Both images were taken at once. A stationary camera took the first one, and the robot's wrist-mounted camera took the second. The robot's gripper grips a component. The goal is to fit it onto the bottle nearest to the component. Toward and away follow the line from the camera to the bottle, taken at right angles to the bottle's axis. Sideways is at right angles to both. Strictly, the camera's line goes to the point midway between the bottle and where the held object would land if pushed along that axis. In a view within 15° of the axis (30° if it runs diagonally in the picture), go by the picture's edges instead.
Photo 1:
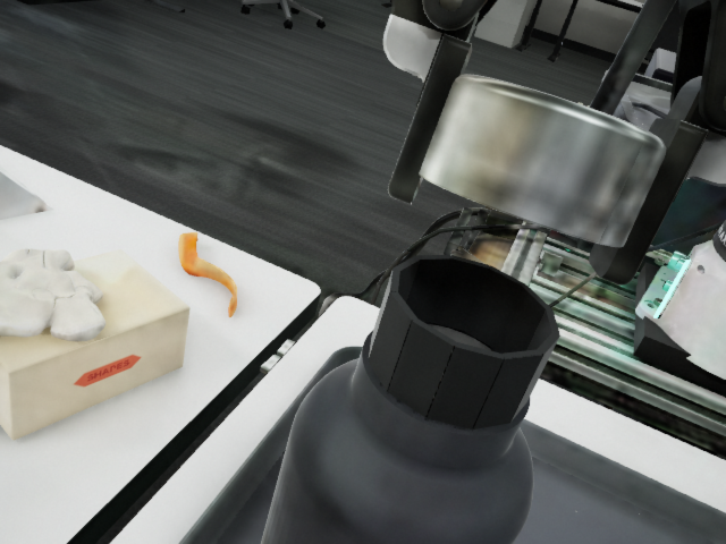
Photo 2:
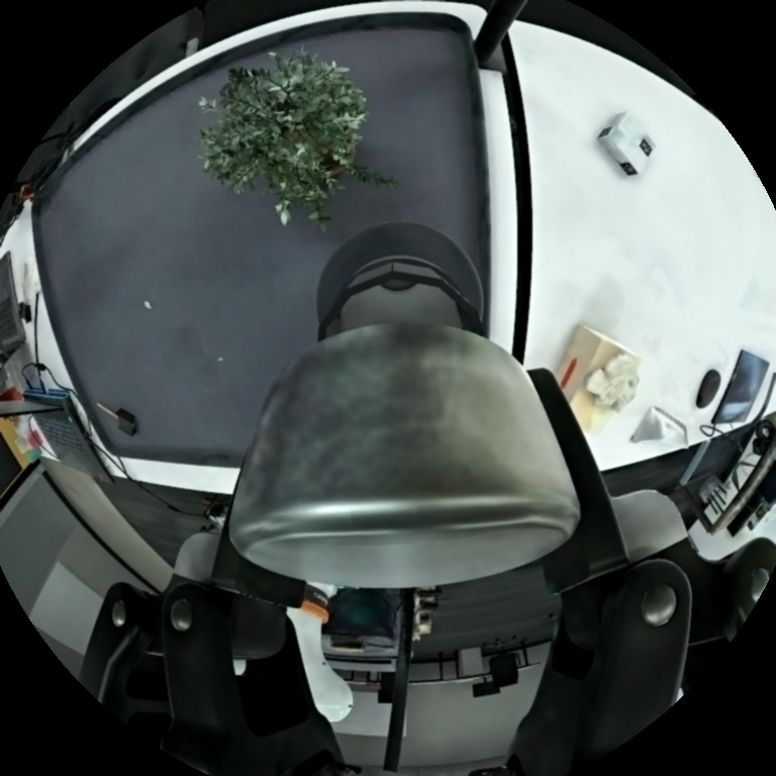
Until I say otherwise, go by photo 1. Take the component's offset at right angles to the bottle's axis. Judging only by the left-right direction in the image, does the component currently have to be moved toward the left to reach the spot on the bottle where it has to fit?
Yes
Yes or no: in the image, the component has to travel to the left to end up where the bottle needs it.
Yes
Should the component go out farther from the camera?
No
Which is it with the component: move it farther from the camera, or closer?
Move it closer to the camera, 4.2 mm.
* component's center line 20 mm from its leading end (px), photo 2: (406, 547)
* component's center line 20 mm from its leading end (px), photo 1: (550, 124)
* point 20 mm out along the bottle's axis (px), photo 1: (502, 231)
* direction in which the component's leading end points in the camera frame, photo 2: [-0.02, -0.71, 0.70]
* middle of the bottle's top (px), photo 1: (474, 300)
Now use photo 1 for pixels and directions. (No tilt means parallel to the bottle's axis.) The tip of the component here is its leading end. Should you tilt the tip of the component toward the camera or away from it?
away
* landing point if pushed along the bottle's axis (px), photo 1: (481, 294)
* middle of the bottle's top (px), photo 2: (401, 360)
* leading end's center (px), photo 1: (517, 207)
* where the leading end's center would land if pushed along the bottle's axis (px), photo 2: (399, 375)
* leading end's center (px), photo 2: (401, 438)
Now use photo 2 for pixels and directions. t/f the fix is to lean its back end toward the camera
true
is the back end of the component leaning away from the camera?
yes
